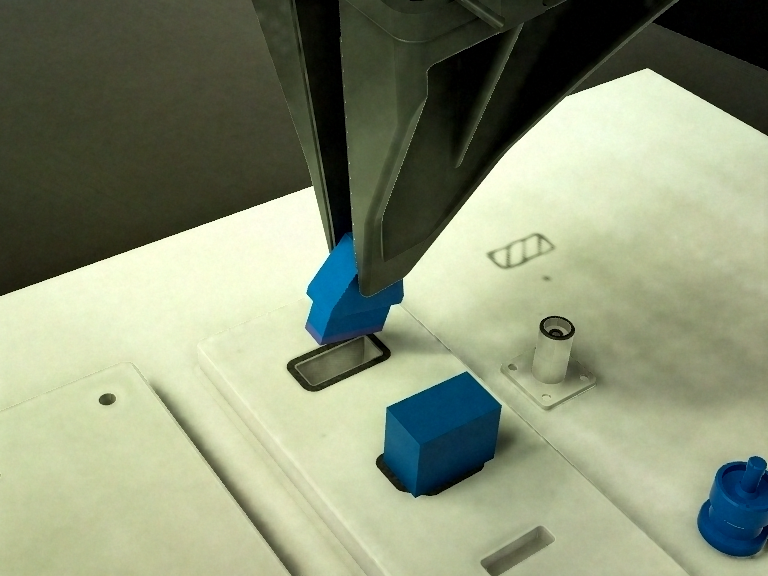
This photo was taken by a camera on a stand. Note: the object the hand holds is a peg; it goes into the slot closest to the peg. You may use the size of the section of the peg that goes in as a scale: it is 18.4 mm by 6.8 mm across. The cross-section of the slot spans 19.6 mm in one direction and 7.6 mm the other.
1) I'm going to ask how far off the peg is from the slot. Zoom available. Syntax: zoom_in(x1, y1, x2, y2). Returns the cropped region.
zoom_in(250, 270, 420, 440)
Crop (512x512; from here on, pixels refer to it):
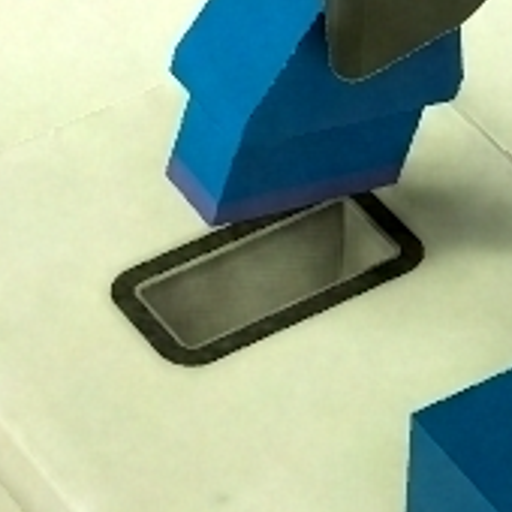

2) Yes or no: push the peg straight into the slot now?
No. Tilt the peg's top 14° left and 4° toward the camera, pivoting on its bottom. Move the peg 0.9 mm left and 3.6 mm toward the camera. Then push it straight in.

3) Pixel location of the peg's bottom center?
(282, 179)

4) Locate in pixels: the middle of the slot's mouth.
(268, 270)

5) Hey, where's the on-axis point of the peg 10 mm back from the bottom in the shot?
(315, 79)

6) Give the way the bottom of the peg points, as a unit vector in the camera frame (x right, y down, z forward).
[-0.28, 0.78, 0.56]

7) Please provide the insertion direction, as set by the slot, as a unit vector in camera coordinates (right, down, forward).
[-0.04, 0.77, 0.64]

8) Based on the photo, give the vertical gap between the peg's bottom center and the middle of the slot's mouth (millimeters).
6.4 mm

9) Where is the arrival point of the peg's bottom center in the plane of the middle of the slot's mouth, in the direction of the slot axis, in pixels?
(281, 239)

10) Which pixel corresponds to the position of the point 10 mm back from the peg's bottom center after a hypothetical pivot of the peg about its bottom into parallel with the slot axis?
(284, 81)
